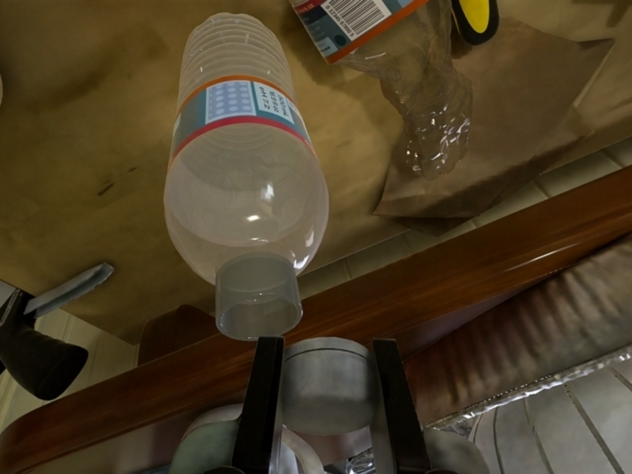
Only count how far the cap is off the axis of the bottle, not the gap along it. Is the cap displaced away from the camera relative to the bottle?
Yes
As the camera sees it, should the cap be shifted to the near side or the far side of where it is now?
the near side
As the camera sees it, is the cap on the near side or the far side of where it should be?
the far side
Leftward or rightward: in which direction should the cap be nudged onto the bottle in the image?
Leftward
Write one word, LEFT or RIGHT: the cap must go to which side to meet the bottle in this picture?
LEFT
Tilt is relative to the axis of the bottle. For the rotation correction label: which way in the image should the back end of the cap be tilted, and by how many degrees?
Right, 10°
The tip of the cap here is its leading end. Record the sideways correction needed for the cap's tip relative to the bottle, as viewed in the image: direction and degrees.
Left, 10°
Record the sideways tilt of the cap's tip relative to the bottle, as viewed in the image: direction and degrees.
Right, 10°
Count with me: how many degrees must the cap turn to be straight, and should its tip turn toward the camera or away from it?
5 degrees, toward the camera.
